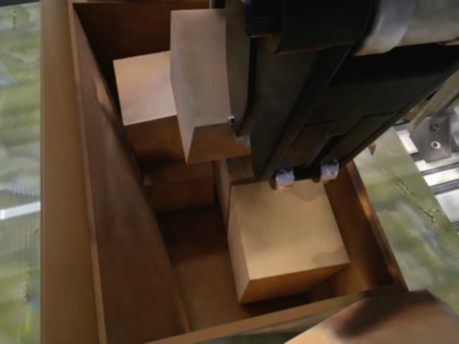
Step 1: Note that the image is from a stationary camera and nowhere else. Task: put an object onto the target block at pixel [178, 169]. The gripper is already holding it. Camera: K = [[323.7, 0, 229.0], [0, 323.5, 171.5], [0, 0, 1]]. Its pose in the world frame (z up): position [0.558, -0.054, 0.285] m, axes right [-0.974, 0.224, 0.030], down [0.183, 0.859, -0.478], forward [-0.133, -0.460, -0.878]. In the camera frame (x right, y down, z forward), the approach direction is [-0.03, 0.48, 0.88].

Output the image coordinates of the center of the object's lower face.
(222, 114)

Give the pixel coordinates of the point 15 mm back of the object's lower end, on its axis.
(227, 102)

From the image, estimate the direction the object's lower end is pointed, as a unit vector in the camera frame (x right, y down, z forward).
[-0.21, 0.27, 0.94]

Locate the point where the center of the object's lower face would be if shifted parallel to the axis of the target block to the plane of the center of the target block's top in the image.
(221, 165)

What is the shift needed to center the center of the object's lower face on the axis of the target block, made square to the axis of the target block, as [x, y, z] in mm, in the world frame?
[34.2, -3.6, 0.0]

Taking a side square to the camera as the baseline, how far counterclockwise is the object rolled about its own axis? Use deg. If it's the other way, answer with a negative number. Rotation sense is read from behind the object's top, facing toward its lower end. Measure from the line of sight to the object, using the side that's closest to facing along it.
33

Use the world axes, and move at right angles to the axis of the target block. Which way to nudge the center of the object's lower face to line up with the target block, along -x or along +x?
+x

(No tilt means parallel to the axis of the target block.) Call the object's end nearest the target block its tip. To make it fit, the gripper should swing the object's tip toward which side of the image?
Right

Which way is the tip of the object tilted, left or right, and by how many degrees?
Left, 9 degrees

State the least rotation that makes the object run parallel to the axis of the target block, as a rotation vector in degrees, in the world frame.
[14, 7, 0]

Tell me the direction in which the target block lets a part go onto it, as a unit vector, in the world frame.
[0.00, 0.00, -1.00]

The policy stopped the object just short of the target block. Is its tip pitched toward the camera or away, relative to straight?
Its tip is pitched away from the camera.

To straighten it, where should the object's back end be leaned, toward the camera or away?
It should be leaned away from the camera.
